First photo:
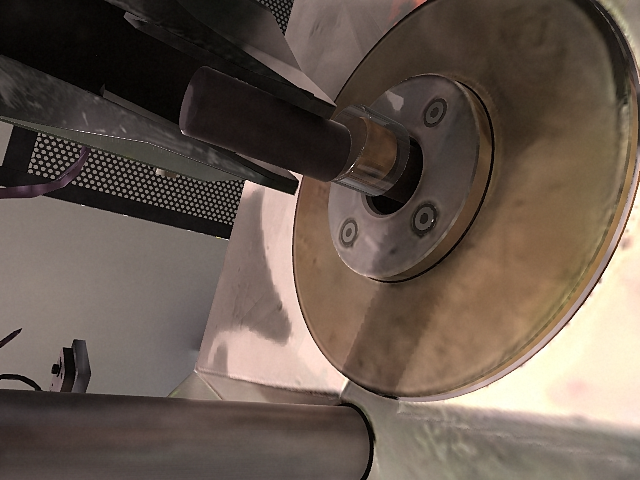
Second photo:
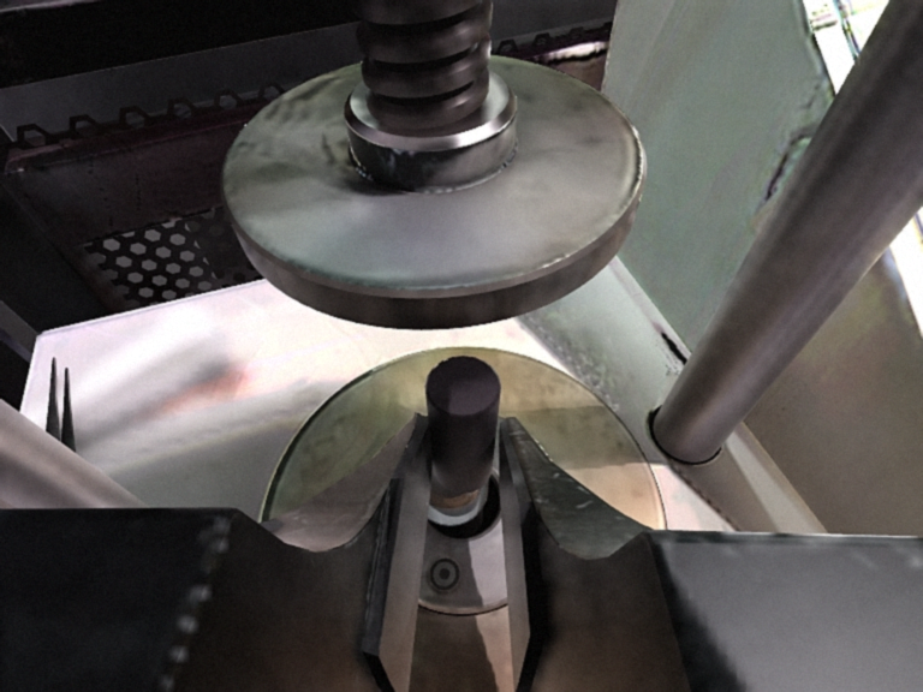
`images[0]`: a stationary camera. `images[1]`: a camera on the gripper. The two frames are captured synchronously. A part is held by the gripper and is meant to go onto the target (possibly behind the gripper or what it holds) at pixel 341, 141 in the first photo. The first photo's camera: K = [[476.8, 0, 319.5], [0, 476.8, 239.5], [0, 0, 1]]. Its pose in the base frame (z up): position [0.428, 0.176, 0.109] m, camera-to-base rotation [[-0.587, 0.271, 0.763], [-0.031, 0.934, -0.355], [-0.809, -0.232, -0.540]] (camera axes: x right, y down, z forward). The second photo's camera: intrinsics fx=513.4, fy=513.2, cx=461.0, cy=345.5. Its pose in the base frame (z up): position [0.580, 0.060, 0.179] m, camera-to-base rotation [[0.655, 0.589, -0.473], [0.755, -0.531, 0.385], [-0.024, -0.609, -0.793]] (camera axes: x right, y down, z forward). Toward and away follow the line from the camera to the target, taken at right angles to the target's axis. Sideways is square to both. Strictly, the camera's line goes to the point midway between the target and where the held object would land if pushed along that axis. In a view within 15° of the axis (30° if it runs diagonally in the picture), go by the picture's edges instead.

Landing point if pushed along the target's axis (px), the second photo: [462, 466]
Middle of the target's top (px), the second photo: [448, 467]
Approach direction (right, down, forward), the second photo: [0.02, 0.61, 0.79]
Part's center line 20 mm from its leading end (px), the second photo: [462, 434]
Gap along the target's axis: 1 mm
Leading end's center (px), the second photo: [462, 465]

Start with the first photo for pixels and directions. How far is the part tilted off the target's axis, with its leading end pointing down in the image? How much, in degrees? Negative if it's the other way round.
-1.3

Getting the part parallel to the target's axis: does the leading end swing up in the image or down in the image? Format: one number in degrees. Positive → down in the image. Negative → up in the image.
+1.3
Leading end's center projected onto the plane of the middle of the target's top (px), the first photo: [335, 155]
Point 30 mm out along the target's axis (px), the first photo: [253, 102]
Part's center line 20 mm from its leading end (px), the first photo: [276, 132]
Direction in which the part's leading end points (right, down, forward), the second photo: [0.00, 0.61, 0.79]
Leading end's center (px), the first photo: [334, 154]
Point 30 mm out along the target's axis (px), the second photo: [443, 418]

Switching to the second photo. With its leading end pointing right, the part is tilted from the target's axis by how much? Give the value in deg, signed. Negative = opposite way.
-1.3
